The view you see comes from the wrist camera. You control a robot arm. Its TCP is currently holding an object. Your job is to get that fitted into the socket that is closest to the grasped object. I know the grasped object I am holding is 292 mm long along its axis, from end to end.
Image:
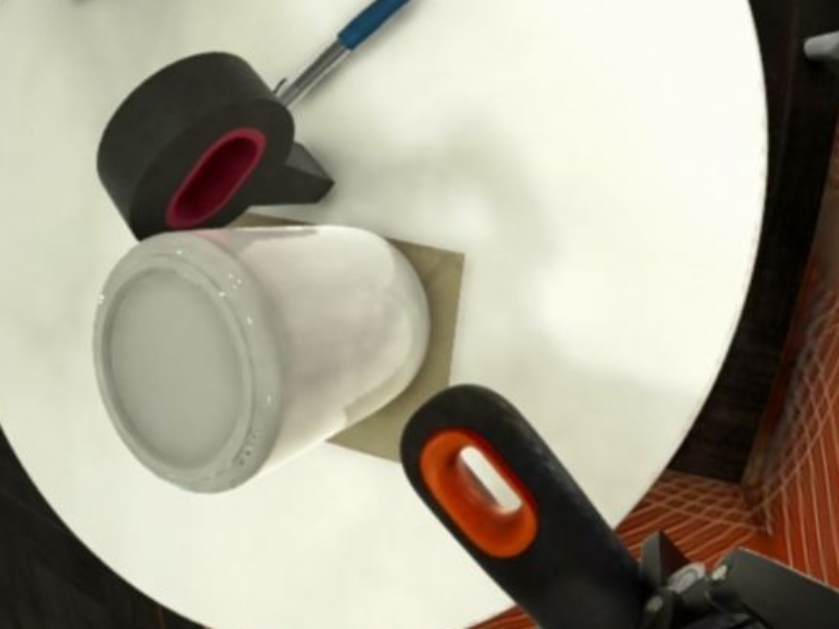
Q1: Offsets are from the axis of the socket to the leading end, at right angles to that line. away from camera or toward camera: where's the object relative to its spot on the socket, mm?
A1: toward camera, 25.7 mm

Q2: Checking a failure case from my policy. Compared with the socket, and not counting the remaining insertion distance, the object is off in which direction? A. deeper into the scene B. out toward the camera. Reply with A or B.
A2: B

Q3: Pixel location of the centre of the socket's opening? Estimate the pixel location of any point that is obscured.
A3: (216, 179)

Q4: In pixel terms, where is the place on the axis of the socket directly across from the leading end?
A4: (412, 418)

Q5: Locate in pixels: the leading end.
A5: (423, 403)

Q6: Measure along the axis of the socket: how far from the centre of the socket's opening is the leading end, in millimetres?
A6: 110.6 mm

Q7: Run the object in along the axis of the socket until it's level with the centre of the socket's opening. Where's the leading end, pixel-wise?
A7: (205, 138)

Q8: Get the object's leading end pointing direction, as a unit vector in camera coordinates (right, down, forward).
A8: [-0.67, -0.74, 0.04]

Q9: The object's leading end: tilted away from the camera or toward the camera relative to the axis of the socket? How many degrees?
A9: 0°

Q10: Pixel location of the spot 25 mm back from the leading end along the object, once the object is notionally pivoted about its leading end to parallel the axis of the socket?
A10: (484, 468)
